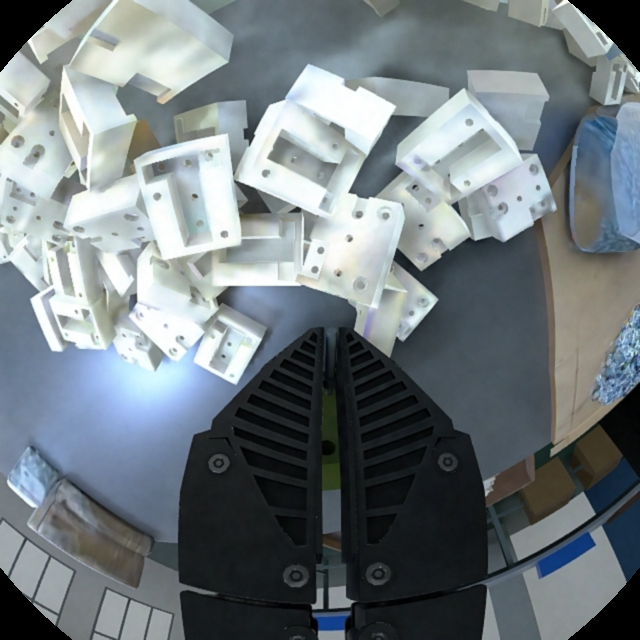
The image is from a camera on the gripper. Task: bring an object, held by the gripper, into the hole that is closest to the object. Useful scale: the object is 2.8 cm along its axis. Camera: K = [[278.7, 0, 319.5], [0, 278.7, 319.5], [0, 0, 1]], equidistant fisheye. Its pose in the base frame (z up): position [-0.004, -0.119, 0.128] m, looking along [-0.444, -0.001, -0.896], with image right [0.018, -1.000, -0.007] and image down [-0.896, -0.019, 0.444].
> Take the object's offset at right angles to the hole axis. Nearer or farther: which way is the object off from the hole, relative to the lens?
Farther

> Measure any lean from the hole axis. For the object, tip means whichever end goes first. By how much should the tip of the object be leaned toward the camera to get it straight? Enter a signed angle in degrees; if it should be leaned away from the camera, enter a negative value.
6°

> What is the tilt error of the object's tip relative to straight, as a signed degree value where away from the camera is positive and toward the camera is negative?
+6°

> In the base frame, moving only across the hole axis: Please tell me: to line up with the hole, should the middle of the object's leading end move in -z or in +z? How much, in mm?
+z, 6.9 mm

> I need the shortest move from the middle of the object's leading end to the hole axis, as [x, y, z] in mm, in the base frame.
[0.0, 0.2, 6.9]

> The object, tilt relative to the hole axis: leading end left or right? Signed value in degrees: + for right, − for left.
0

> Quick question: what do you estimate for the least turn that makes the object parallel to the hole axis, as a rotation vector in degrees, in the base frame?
[0, 6, 0]

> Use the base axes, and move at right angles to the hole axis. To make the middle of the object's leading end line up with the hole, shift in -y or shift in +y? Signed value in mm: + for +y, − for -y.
+0.2

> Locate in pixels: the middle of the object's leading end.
[328, 392]

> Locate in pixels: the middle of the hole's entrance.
[326, 447]

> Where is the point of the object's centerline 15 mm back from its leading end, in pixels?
[330, 362]

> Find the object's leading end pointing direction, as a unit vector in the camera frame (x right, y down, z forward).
[-0.02, 0.84, 0.54]

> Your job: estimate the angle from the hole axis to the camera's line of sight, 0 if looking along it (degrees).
37°

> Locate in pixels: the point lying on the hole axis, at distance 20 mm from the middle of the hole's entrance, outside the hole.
[328, 414]

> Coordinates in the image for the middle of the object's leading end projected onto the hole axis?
[328, 405]

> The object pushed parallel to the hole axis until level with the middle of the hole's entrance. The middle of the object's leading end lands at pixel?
[326, 435]
